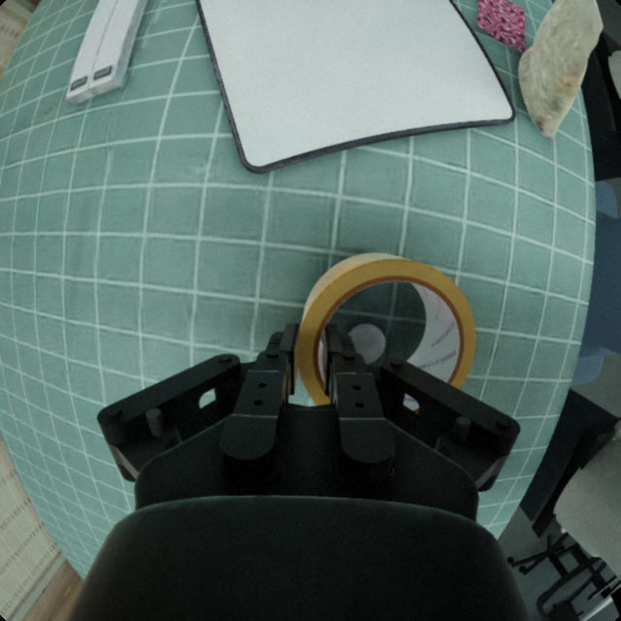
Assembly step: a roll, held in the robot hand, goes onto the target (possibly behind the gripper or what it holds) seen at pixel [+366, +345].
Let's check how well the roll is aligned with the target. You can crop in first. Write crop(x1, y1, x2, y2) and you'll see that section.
crop(220, 200, 450, 430)
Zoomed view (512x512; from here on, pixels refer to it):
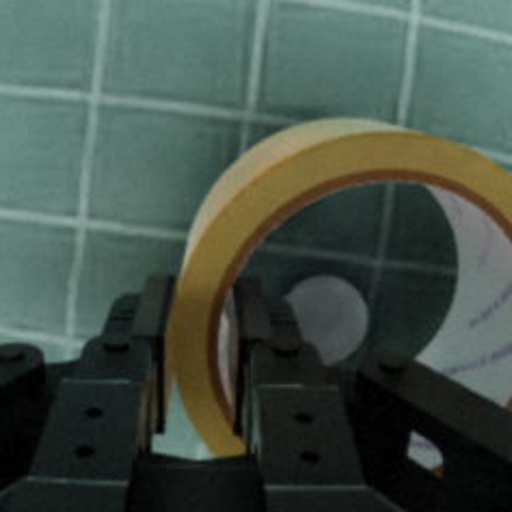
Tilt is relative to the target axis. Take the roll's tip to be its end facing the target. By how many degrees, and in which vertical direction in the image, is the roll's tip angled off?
4° up
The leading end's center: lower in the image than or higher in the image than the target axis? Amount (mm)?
higher, 15.3 mm
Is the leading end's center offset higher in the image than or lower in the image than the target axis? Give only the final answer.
higher
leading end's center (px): (342, 277)
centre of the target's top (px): (324, 323)
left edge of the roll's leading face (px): (183, 276)
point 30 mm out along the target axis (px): (343, 356)
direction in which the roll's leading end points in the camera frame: [0.03, -0.24, 0.97]
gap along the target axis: 3.2 mm
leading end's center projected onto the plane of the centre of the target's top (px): (340, 274)
